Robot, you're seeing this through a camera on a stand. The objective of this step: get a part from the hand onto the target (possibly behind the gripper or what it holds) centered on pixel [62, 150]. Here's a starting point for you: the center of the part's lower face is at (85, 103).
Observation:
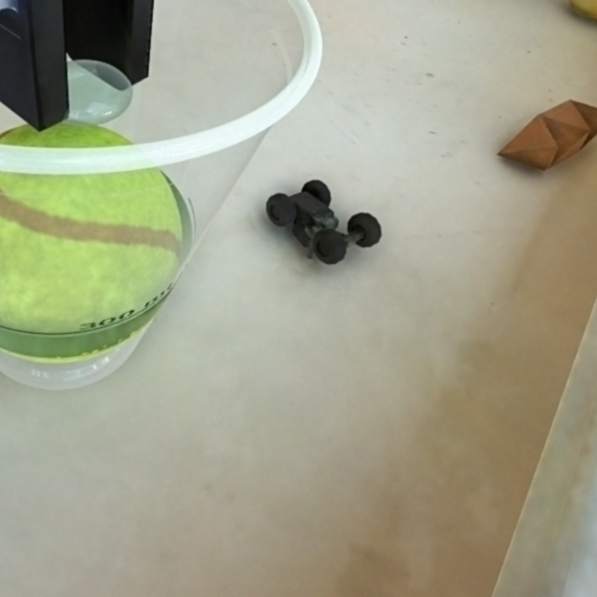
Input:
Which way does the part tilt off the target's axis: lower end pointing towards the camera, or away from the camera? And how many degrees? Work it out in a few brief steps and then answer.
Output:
If it were straight, the part would be seen about 53° from end-on
It's seen about 56° from end-on
Its tail end leans 56 - 53 = 3° away from the camera, so its lower end points towards the camera
So: 3° towards
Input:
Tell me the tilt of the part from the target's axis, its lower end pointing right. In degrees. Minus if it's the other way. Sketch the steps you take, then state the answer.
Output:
Lower end at (85, 103)
10 mm back along its center line: (83, 63)
If it were straight, that would be at (86, 64)
The difference has a component of 3.6 px left
At about 4.89 px/mm, that's 3.6 / 4.89 = 0.7 mm
Its tail end leans asin(0.7 / 10) = 4° that way, so its lower end points right
So: 4
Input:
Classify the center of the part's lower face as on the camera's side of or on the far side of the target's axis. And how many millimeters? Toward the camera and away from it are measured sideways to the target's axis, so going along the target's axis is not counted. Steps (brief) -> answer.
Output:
Lower end at (85, 103), target at (62, 150)
Gap along the axis ≈ 10.7 mm
Pushed straight on, it lands at (84, 140)
Its miss has a component of 10.1 px away from the camera
Scale that way ≈ 2.83 px/mm
Offset = 10.1 / 2.83 = 3.6 mm
So: 3.6 mm to the far side
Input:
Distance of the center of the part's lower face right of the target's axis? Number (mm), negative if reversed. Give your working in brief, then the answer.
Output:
Lower end at (85, 103), target at (62, 150)
Gap along the axis ≈ 10.7 mm
Pushed straight on, it lands at (84, 140)
Its miss has a component of 21.7 px right
Scale that way ≈ 4.39 px/mm
Offset = 21.7 / 4.39 = 4.9 mm
So: 4.9
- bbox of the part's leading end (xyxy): [39, 79, 130, 130]
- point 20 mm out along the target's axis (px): (62, 75)
